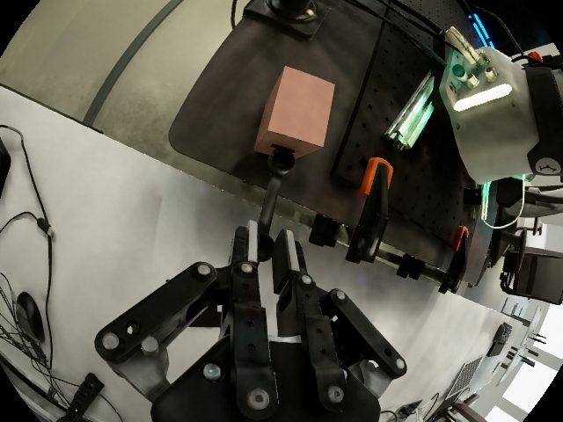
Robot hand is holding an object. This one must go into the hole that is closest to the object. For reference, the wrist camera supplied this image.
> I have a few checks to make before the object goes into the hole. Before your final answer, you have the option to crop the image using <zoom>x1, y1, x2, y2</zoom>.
<zoom>230, 130, 360, 260</zoom>
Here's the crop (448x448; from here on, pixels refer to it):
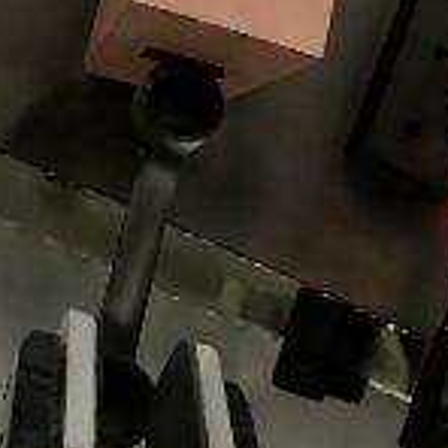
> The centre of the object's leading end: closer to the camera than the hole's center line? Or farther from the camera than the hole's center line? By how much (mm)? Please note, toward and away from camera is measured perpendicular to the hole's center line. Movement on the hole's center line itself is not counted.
Can't tell exactly from this view: probably between 10 mm closer and 2 mm farther. A closer look or another angle would help.
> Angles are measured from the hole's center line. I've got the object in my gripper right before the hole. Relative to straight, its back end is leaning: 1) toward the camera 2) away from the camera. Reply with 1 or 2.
1
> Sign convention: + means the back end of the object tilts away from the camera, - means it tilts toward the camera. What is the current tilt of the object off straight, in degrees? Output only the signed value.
-14
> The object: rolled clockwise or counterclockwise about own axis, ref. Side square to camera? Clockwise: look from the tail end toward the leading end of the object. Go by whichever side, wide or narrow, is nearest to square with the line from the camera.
Clockwise
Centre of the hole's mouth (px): (187, 63)
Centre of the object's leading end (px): (186, 69)
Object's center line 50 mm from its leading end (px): (136, 288)
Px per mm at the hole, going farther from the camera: 1.1
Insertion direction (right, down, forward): [0.22, -0.98, -0.03]
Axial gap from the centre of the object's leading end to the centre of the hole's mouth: 1 mm
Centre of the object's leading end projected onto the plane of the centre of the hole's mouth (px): (187, 63)
